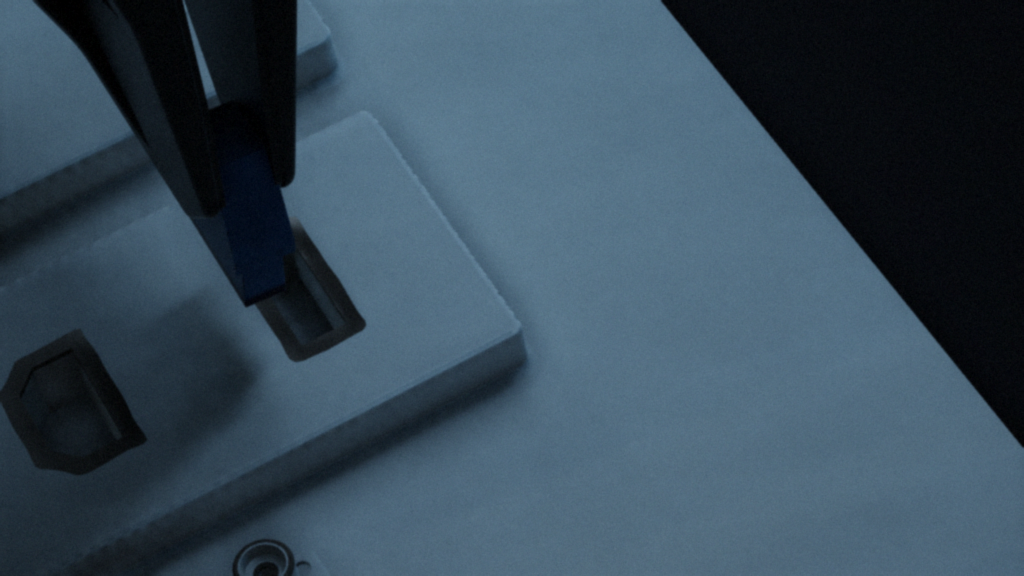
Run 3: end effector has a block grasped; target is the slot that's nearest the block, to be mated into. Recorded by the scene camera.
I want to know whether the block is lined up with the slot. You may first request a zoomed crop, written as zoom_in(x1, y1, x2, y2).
zoom_in(50, 0, 490, 440)
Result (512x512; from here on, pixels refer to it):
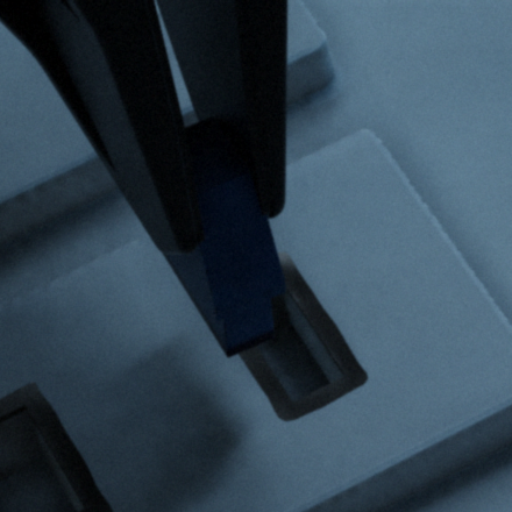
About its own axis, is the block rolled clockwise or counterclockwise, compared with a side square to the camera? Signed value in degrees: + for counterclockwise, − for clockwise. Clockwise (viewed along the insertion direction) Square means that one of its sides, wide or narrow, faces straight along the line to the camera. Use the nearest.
+21
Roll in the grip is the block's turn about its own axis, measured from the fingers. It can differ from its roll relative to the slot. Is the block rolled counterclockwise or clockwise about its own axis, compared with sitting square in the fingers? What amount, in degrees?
Clockwise, 1°
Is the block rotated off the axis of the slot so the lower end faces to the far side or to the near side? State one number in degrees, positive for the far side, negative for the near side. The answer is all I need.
+2
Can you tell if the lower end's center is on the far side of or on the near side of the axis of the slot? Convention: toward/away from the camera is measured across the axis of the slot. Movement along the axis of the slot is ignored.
Near side
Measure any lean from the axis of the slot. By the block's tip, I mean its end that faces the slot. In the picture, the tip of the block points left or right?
left
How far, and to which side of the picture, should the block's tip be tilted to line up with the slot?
7° to the right
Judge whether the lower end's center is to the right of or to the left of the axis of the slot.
Left
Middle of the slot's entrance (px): (284, 336)
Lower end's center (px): (217, 294)
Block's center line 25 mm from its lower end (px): (203, 164)
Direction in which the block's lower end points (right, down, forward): [0.00, 0.60, 0.80]
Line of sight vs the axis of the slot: 38°
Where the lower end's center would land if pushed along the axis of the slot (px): (236, 355)
